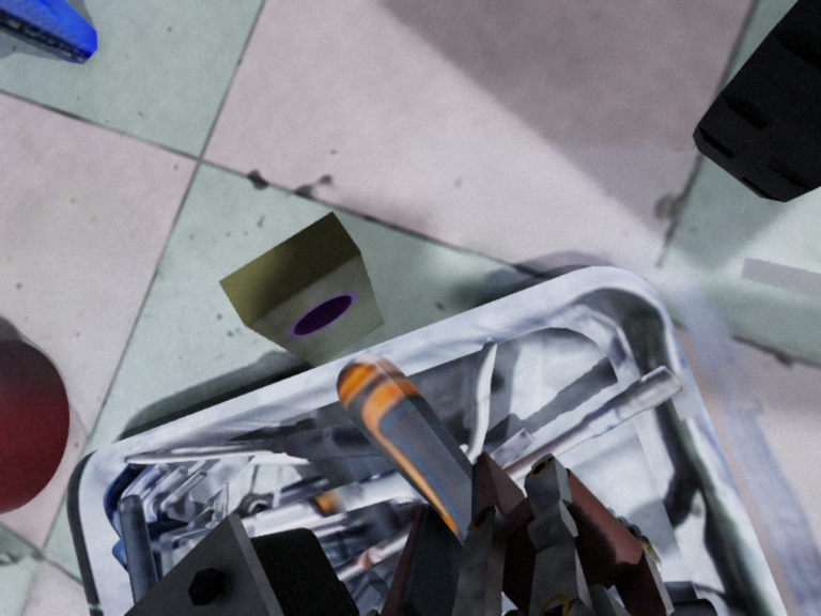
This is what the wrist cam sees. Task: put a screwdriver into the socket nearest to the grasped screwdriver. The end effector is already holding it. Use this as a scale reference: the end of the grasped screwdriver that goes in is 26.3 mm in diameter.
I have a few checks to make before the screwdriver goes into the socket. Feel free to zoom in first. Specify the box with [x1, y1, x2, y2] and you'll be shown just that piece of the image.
[210, 280, 540, 610]
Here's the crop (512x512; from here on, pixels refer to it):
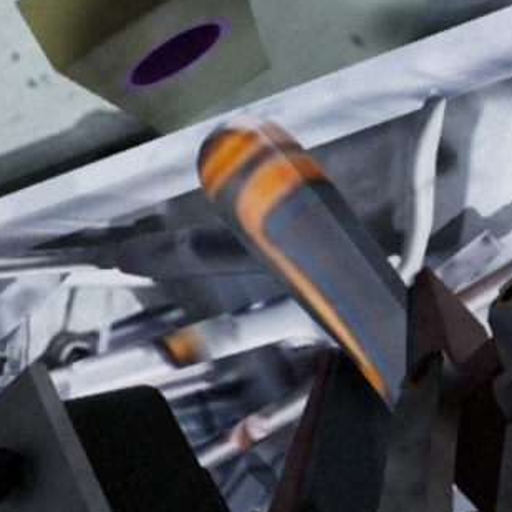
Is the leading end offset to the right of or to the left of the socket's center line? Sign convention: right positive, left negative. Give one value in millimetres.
-1
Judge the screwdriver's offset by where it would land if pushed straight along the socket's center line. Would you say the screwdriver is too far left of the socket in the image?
Yes
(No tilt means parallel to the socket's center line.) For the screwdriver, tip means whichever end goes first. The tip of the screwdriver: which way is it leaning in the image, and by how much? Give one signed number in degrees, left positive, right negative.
7°
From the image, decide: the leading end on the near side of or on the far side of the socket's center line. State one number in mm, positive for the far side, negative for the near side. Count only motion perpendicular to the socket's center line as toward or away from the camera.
-1
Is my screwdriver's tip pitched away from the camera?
Yes.
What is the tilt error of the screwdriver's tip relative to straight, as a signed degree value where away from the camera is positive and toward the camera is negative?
+4°
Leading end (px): (218, 129)
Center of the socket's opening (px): (176, 55)
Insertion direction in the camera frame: [-0.56, -0.80, 0.22]
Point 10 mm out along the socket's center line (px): (195, 84)
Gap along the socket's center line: 24 mm
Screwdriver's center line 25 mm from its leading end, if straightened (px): (269, 208)
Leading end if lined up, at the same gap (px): (223, 127)
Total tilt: 8 degrees
